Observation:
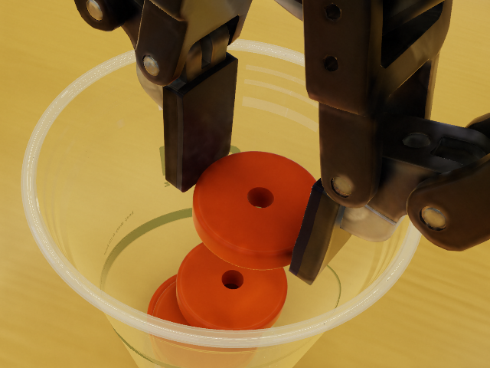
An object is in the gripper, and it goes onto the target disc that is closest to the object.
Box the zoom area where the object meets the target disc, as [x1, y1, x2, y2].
[130, 88, 410, 368]
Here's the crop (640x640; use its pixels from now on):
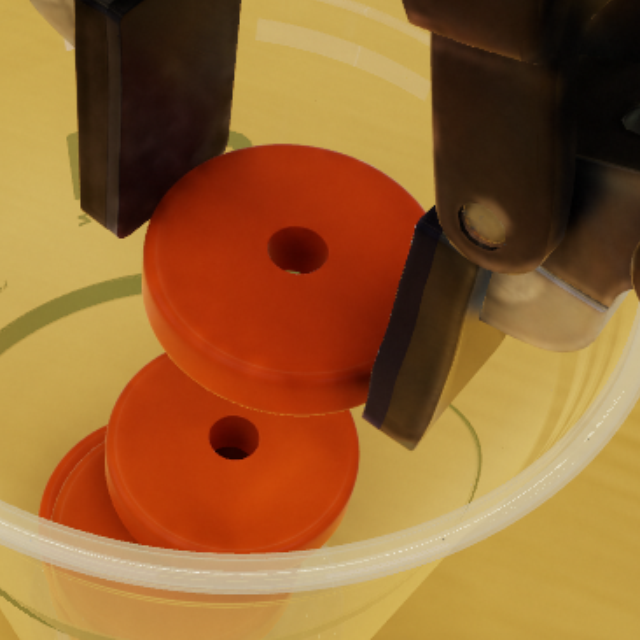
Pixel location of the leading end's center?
[289, 294]
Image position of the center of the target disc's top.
[234, 437]
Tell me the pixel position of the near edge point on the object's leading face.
[272, 419]
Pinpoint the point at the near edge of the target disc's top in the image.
[215, 553]
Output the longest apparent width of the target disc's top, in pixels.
252
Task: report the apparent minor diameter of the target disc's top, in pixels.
219
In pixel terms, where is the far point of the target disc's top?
[250, 334]
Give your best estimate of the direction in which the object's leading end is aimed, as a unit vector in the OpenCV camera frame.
[-0.09, 0.65, 0.76]
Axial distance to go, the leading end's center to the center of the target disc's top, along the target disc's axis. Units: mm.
34.9 mm
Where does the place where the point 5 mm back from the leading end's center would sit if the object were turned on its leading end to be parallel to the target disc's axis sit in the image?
[293, 270]
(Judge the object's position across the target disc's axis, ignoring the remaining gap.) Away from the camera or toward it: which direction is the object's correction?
Toward the camera.
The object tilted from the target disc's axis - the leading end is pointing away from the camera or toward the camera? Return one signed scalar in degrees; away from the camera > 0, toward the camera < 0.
-0.4
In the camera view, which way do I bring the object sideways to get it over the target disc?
To the left
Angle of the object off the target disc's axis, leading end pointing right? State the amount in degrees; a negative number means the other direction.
-0.4
